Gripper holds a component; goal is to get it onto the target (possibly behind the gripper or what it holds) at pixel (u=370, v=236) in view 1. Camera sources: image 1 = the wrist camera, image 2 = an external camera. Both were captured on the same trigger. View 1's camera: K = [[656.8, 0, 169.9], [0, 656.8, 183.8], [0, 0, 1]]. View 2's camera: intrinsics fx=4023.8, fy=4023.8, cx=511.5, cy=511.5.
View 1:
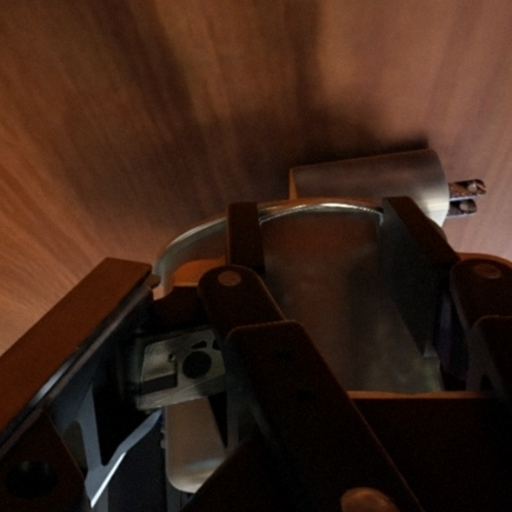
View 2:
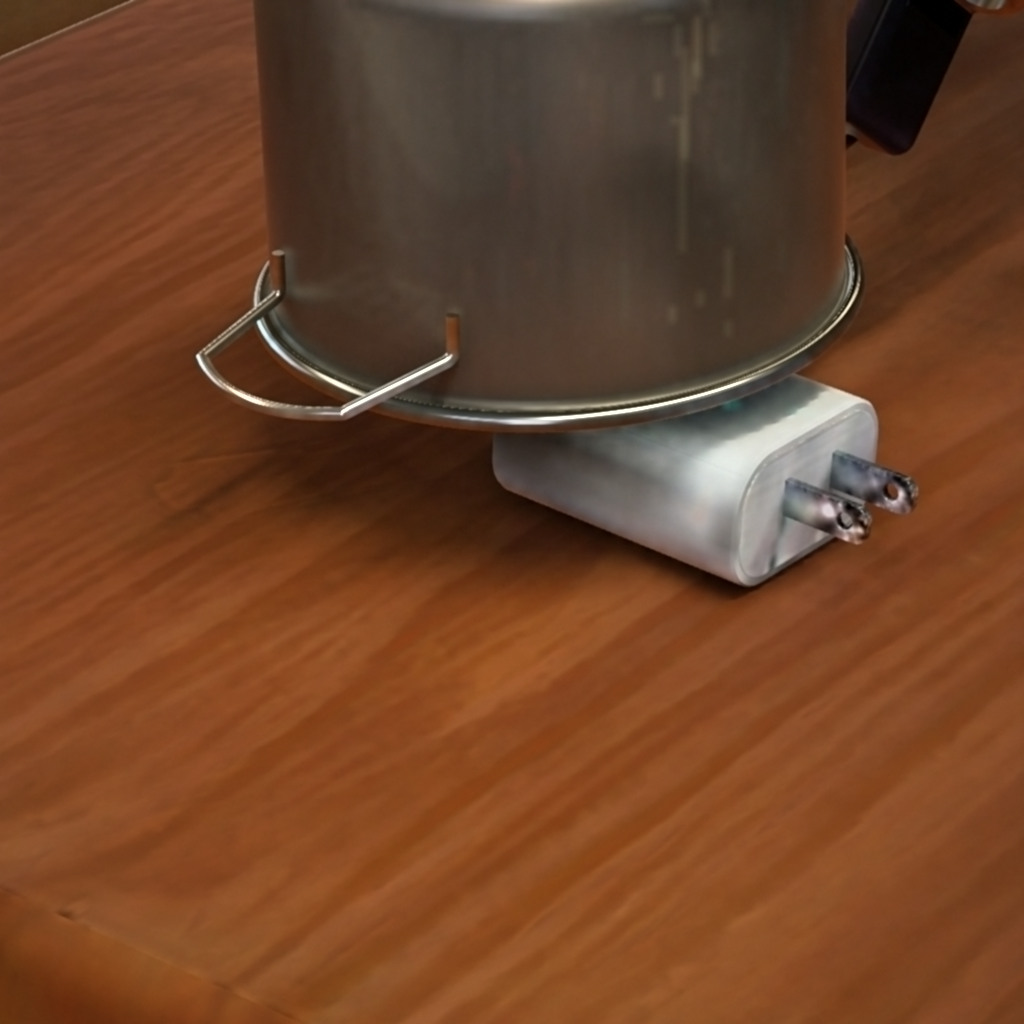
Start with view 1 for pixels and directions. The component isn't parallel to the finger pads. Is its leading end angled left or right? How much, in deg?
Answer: Left, 1 degree

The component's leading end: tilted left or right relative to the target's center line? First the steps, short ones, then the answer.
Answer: Leading end at x=295, y=262
20 mm back along its center line: x=301, y=320
If it were straight, that would be at x=305, y=318
The difference has a component of 4.0 px left
At about 3.14 px/mm, that's 4.0 / 3.14 = 1.3 mm
Its rear end leans asin(1.3 / 20) = 4° that way, so its leading end points right
So: Right

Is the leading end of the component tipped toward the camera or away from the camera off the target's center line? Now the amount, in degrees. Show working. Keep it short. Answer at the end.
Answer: Leading end at x=295, y=262
20 mm back along its center line: x=301, y=320
If it were straight, that would be at x=305, y=318
The difference has a component of 1.1 px away from the camera
At about 1.08 px/mm, that's 1.1 / 1.08 = 1.0 mm
Its rear end leans asin(1.0 / 20) = 3° that way, so its leading end points toward the camera
So: Toward, 3 degrees

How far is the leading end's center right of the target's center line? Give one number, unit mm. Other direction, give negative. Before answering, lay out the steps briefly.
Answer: Leading end at x=295, y=262, target at x=370, y=236
Gap along the axis ≈ 6.0 mm
Pushed straight on, it lands at x=292, y=246
Its miss has a component of 78.1 px left
Scale that way ≈ 3.01 px/mm
Offset = 78.1 / 3.01 = 25.9 mm
So: -25.9
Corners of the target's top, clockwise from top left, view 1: x=299, y=224, x=452, y=205, x=434, y=247, x=298, y=263
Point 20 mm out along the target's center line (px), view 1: x=384, y=291
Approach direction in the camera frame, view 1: [-0.06, -0.84, 0.53]
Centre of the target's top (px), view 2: x=689, y=378
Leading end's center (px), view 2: x=558, y=294
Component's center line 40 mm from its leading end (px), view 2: x=550, y=59
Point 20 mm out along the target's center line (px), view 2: x=697, y=261
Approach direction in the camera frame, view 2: [-0.05, 0.88, 0.47]
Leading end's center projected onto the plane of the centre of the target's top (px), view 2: x=556, y=328
